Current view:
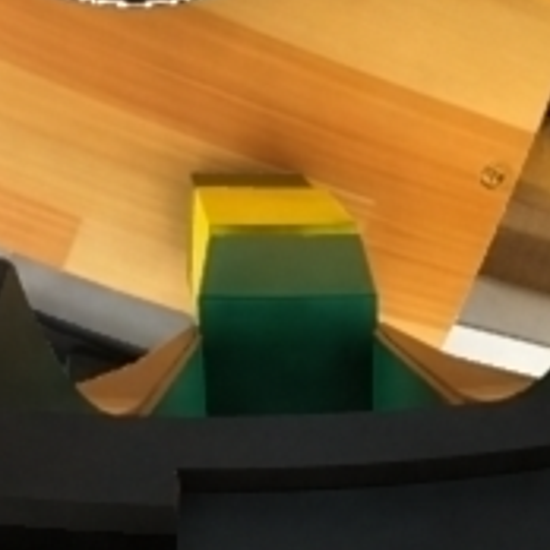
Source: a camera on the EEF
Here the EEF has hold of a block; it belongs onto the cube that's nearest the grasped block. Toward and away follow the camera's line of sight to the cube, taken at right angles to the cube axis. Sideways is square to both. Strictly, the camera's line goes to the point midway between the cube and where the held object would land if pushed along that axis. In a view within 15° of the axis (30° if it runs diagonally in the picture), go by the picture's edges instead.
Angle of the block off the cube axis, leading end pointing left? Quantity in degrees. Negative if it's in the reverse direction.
-9.4

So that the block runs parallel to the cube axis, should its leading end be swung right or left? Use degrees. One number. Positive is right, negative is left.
-9.4

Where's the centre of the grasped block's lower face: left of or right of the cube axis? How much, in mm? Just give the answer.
0.1 mm right
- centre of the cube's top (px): (281, 294)
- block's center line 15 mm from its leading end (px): (286, 336)
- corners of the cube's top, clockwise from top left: (207, 223), (359, 223), (349, 358), (203, 361)
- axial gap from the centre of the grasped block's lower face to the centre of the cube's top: 4.3 mm
